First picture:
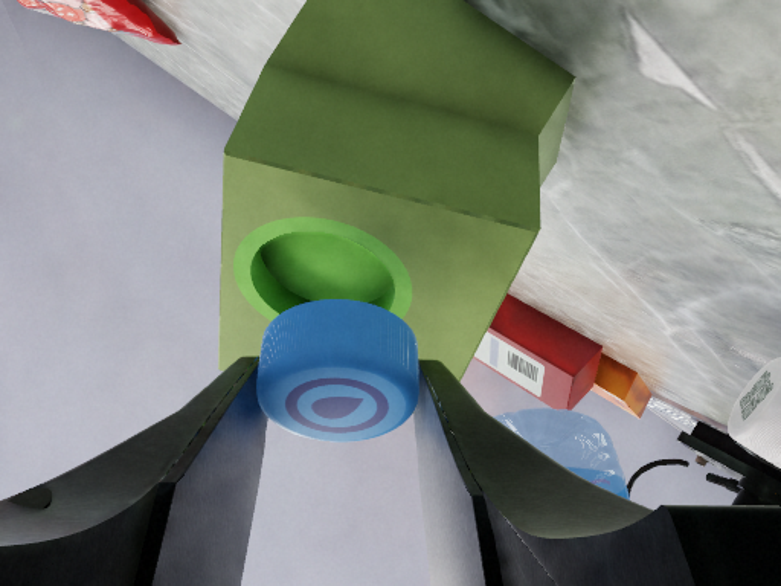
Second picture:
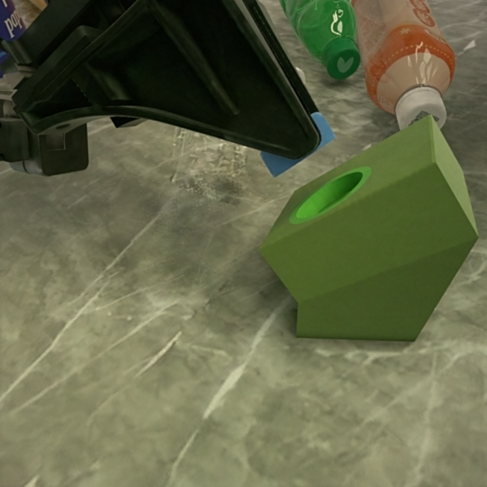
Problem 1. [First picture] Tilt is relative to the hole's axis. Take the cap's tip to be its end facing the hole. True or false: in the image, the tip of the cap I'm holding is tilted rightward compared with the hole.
False
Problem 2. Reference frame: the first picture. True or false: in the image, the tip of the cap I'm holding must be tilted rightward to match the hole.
True
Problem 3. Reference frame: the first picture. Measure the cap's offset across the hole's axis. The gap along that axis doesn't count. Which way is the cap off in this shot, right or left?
It's off to the right.
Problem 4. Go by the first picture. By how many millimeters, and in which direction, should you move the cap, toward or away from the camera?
2.7 mm away from the camera
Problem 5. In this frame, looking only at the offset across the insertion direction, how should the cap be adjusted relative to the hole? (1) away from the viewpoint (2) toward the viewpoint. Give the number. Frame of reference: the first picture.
1
